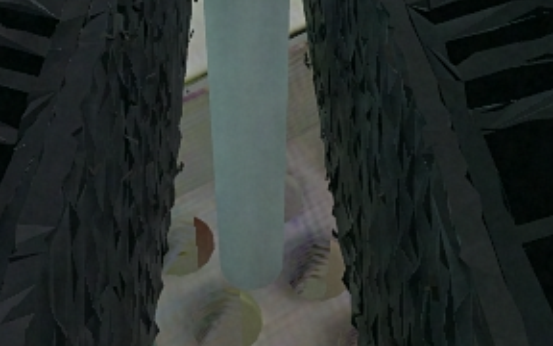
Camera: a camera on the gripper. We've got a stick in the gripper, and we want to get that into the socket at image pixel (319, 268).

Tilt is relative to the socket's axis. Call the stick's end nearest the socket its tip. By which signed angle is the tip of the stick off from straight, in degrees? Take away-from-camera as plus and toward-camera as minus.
-5°
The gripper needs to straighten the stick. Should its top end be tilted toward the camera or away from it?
toward
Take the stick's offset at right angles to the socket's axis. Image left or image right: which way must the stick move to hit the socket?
Image right
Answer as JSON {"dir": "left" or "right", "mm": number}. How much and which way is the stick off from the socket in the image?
{"dir": "left", "mm": 8.6}
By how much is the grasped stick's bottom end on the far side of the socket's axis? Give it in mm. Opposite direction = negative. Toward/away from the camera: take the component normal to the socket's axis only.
-1.0
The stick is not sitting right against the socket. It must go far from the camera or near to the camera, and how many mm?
Far from the camera, by 1.0 mm.
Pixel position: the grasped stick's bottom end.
[251, 264]
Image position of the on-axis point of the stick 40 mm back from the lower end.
[247, 43]
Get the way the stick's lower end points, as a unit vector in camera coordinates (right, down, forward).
[-0.05, 0.71, 0.70]
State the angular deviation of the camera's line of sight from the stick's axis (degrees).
33°
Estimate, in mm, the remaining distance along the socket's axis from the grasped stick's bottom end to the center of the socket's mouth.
2.4 mm
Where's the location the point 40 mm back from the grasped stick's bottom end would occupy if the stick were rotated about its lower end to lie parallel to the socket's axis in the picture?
[249, 71]
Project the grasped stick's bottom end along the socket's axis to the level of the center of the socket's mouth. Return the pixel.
[251, 273]
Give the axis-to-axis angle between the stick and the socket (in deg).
5°
